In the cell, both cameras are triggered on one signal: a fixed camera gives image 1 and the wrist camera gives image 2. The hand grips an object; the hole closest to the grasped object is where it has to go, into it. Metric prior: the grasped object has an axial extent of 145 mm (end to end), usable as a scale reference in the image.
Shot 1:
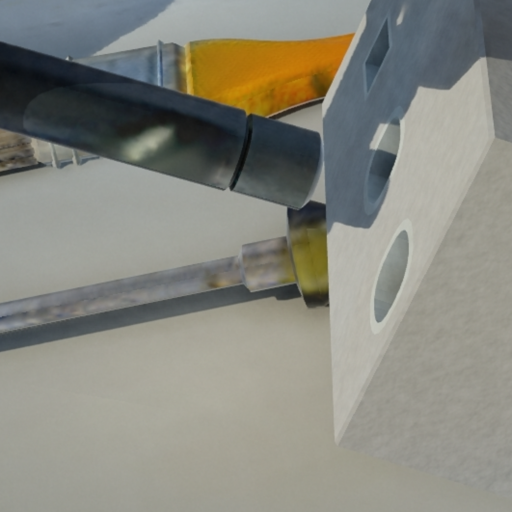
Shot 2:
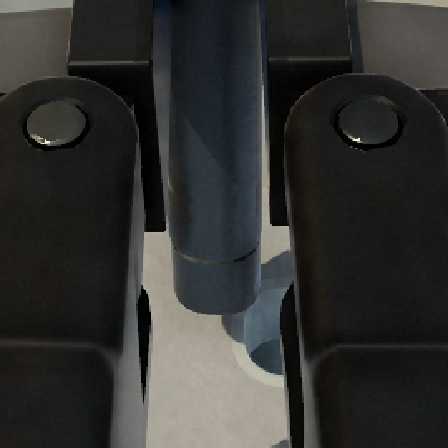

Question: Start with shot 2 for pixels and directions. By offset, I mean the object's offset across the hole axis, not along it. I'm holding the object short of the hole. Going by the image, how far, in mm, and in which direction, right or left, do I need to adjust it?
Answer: 9.5 mm, right
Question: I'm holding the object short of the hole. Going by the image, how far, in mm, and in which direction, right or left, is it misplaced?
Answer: 9.5 mm, left
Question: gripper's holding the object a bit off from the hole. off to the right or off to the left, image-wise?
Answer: to the left
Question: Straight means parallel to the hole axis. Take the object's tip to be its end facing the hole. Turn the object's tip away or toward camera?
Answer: away
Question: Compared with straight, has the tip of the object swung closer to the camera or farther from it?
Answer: closer
